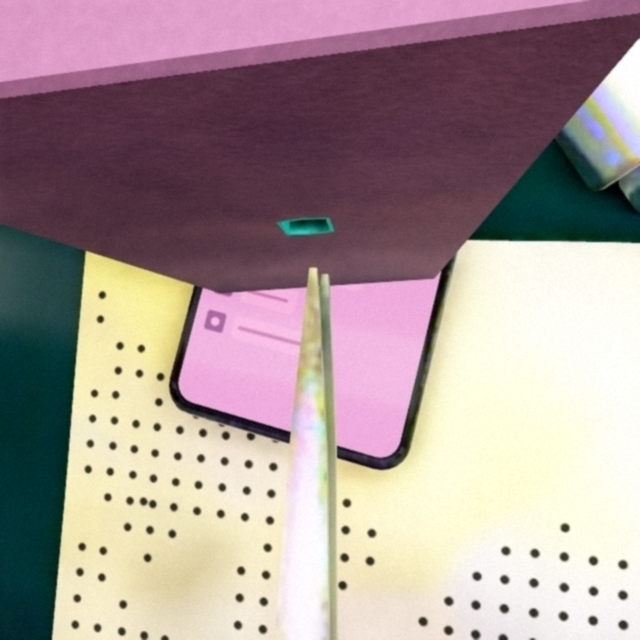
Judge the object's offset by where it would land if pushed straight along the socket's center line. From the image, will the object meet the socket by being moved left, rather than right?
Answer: Yes
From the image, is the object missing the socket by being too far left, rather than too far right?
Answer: No
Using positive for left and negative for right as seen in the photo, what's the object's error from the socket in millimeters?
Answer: -1.7 mm
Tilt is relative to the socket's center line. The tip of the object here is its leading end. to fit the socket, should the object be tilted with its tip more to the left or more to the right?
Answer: left
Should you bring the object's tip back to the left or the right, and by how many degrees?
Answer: The left, 5.1°
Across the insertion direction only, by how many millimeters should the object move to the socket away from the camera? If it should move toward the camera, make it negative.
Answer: -6.6 mm
